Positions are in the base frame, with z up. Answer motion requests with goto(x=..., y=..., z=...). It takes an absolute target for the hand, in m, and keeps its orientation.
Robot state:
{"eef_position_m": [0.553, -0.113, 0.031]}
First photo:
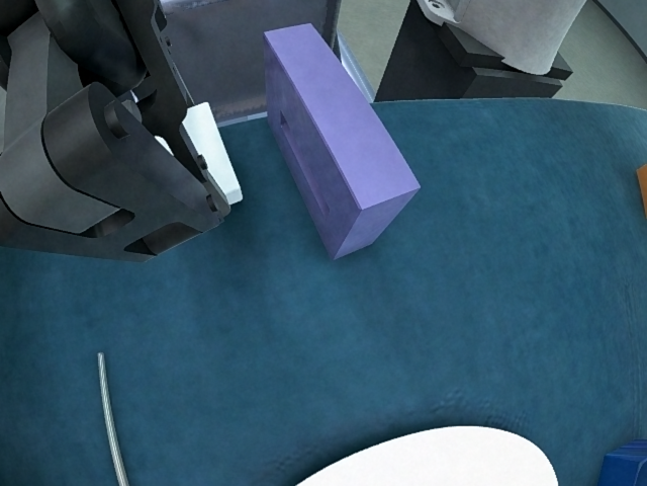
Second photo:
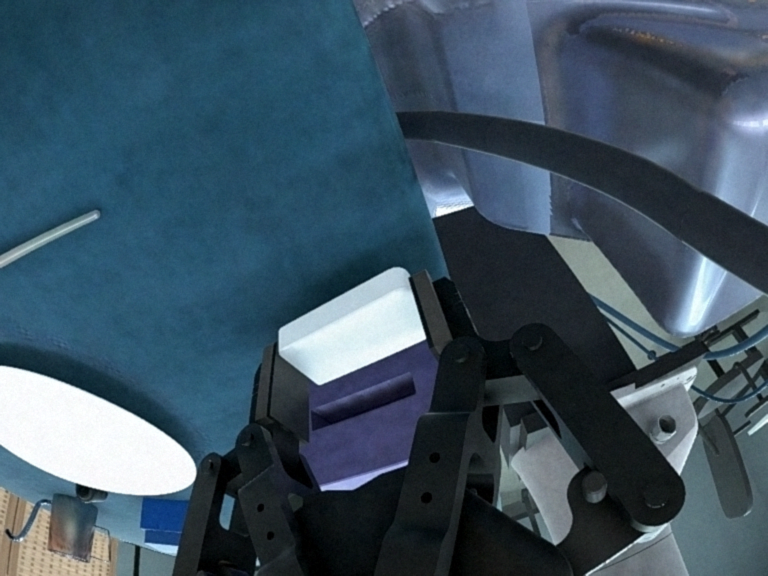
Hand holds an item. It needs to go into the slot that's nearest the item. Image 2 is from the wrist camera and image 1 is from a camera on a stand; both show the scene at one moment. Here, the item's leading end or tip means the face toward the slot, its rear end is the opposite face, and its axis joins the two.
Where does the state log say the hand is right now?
[0.553, -0.113, 0.031]
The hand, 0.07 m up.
goto(x=0.553, y=-0.113, z=0.101)
